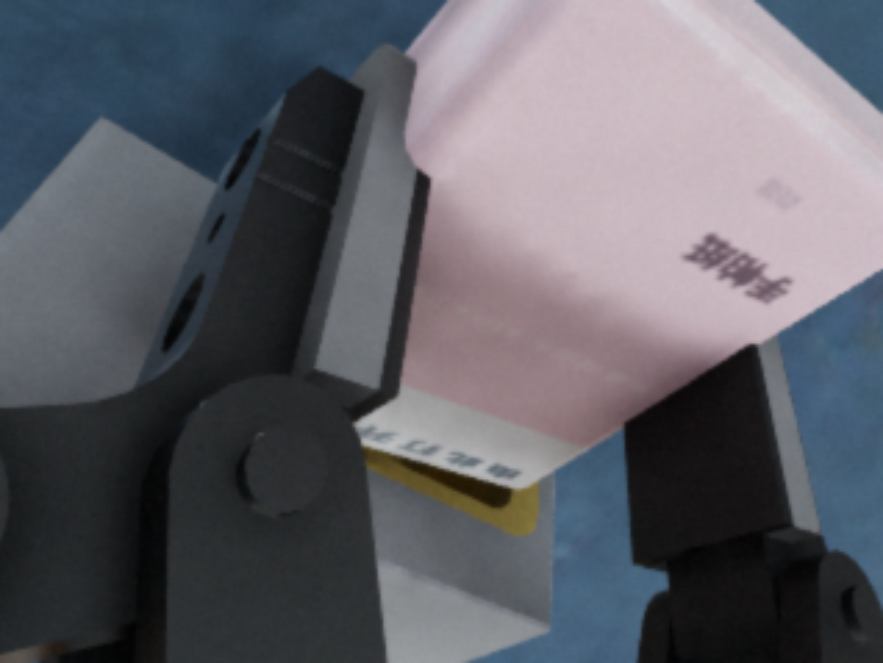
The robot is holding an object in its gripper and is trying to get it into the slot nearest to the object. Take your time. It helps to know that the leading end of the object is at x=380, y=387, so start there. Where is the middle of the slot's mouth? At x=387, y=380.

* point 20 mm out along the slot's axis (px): x=467, y=324

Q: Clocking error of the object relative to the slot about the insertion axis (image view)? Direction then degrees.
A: CCW 7 deg

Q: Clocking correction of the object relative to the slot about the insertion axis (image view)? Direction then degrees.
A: CW 7 deg
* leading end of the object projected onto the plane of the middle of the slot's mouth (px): x=355, y=404
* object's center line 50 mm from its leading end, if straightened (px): x=635, y=210

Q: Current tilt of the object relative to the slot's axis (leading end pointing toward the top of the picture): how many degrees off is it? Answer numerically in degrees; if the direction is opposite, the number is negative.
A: -4

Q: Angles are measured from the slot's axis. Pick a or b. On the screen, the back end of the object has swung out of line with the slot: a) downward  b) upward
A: b

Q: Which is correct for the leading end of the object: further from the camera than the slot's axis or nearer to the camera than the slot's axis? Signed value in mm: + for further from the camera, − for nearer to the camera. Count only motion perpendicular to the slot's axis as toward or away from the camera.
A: -7.6

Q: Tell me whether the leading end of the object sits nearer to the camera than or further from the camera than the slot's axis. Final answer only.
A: nearer
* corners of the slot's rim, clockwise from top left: x=258, y=239, x=519, y=388, x=510, y=516, x=196, y=369
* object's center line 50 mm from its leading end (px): x=616, y=185
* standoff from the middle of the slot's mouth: 6.5 mm
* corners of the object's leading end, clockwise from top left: x=229, y=269, x=512, y=377, x=519, y=495, x=188, y=401
